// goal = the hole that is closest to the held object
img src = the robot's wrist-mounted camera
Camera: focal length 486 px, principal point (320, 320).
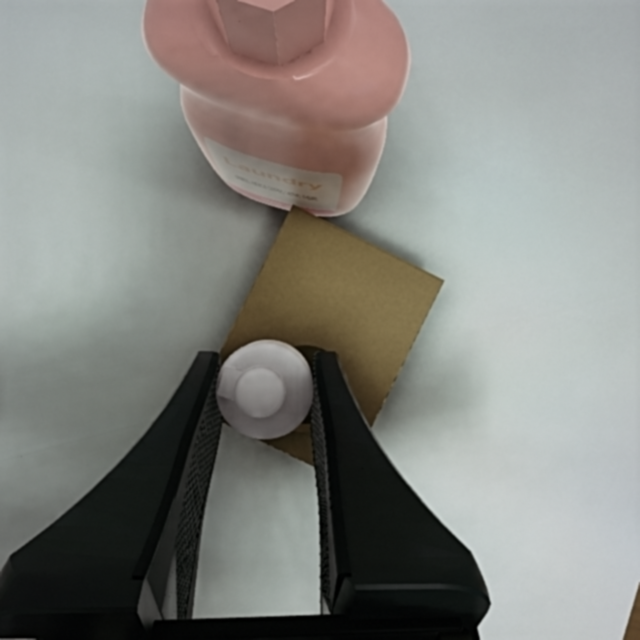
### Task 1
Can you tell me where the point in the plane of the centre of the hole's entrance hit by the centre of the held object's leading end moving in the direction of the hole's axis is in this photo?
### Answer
(271, 379)
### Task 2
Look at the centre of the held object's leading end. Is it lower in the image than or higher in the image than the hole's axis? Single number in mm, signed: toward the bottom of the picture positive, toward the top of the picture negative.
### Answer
-3.0
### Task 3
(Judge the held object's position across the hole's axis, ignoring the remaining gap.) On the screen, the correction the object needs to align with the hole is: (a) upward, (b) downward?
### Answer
(b) downward
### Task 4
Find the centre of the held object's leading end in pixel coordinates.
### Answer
(268, 383)
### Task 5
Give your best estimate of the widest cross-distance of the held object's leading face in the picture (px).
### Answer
89
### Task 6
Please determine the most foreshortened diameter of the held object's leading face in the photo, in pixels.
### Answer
87
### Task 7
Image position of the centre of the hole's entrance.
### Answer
(304, 388)
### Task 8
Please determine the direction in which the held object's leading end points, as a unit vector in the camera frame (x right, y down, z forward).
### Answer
[-0.03, 0.00, 1.00]
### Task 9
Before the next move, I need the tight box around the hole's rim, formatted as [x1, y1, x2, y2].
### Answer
[261, 345, 348, 431]
